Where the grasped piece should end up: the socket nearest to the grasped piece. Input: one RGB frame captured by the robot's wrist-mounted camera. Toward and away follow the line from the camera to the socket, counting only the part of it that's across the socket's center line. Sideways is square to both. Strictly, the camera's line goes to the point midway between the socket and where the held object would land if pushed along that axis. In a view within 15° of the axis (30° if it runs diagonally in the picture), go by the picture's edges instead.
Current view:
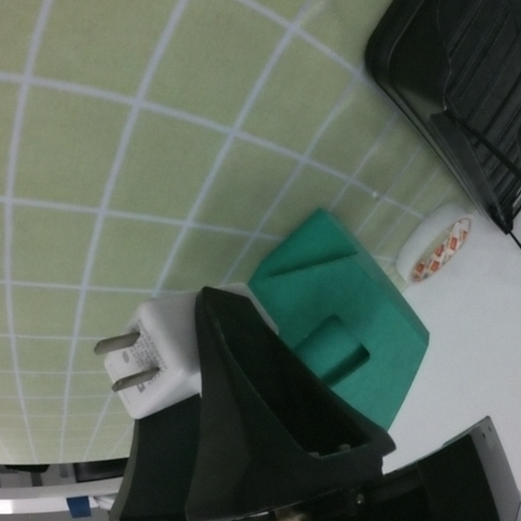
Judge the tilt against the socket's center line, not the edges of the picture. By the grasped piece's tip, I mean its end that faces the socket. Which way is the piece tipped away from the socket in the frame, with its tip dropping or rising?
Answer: dropping
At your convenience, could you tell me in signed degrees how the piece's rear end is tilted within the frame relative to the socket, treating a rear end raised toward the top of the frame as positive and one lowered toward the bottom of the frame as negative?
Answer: +4°
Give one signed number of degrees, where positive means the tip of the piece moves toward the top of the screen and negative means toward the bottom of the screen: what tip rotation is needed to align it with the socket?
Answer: 4
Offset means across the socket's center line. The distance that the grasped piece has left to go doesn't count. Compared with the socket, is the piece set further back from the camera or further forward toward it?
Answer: Further back
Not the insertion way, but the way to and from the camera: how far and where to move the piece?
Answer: 11.8 mm closer to the camera
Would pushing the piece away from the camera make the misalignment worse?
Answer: Yes
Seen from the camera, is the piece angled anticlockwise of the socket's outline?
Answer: No
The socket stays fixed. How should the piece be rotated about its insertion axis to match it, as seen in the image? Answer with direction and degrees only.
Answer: counterclockwise 2 degrees
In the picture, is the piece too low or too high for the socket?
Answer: It's too high in the picture.
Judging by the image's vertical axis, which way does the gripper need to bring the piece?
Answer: Down
